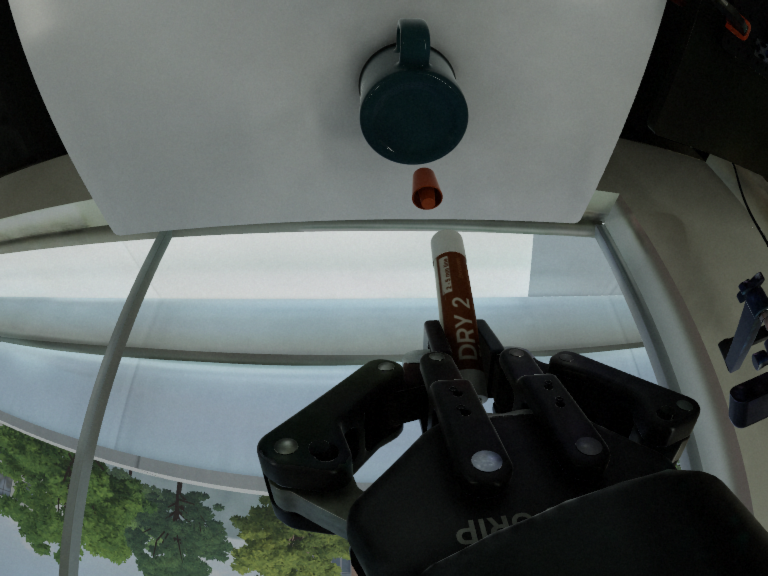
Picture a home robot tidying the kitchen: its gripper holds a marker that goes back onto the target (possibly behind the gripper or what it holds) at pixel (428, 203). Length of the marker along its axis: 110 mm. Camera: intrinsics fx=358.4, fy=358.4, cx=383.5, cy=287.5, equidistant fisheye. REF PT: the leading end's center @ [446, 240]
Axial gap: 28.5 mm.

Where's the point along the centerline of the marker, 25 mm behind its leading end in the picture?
[452, 275]
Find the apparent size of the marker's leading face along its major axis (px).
32
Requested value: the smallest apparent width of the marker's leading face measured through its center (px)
23
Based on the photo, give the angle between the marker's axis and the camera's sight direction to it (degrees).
45.3
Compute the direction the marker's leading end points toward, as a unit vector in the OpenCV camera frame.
[0.00, -0.79, 0.61]
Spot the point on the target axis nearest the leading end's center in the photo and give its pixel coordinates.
[433, 237]
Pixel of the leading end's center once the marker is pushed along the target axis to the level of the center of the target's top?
[439, 206]
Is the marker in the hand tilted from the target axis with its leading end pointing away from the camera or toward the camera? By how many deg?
0.6° away
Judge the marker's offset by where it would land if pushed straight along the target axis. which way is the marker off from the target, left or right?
right
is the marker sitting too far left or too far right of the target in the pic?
too far right
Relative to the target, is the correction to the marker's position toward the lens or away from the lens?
Toward the lens
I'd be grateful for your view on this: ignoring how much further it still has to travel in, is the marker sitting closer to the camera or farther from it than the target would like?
farther
